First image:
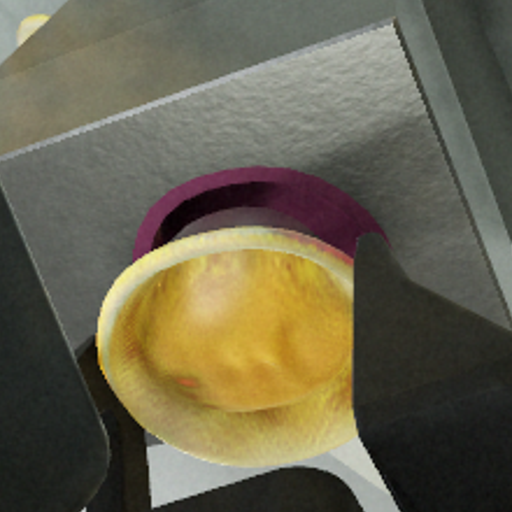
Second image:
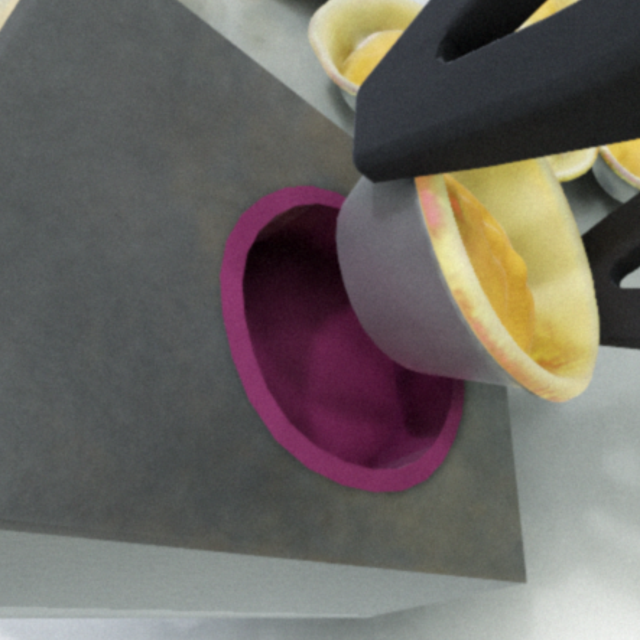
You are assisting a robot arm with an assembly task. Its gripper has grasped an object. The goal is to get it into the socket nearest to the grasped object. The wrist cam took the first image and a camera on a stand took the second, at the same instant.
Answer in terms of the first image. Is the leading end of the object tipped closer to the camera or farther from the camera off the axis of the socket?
farther
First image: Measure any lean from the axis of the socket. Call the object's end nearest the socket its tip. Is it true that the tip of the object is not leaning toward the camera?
Yes
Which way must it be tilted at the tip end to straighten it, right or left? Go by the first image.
right
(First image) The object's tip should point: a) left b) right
b
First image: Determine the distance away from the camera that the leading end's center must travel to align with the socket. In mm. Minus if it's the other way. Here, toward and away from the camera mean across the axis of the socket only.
6
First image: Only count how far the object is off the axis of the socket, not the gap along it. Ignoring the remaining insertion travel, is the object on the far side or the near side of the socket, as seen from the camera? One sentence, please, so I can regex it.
It is on the near side.
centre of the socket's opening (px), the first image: (262, 280)
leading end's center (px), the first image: (246, 275)
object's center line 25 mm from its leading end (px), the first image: (248, 364)
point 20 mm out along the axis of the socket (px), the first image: (252, 349)
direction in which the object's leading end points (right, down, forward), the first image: [0.04, -0.57, 0.82]
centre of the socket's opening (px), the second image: (364, 329)
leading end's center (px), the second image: (396, 281)
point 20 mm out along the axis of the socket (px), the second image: (460, 280)
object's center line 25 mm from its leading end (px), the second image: (532, 224)
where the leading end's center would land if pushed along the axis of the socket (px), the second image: (367, 297)
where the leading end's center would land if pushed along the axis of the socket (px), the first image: (249, 253)
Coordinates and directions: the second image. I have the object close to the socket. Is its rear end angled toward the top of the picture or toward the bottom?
Bottom
